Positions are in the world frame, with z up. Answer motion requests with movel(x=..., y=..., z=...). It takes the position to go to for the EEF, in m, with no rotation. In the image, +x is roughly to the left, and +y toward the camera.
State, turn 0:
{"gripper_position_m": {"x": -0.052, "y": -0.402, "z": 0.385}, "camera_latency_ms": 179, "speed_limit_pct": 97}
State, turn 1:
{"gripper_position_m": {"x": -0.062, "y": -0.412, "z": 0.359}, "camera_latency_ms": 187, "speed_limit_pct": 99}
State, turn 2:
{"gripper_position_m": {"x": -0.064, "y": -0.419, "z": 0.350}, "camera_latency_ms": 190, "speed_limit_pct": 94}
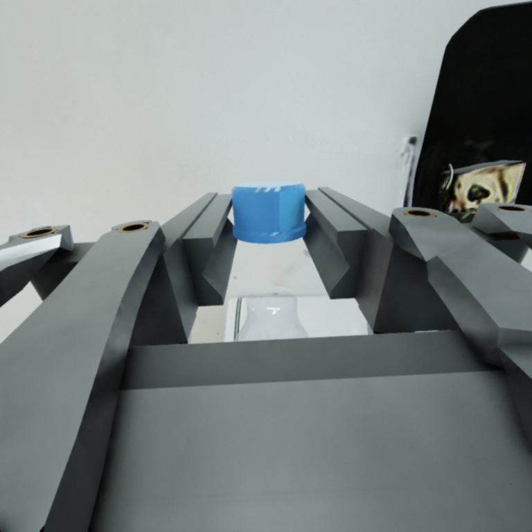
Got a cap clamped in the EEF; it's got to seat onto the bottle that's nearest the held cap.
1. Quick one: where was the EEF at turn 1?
{"x": -0.062, "y": -0.412, "z": 0.359}
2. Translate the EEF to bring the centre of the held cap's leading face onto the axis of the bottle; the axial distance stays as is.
movel(x=-0.064, y=-0.417, z=0.350)
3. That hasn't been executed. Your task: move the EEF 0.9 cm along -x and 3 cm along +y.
movel(x=-0.073, y=-0.389, z=0.350)
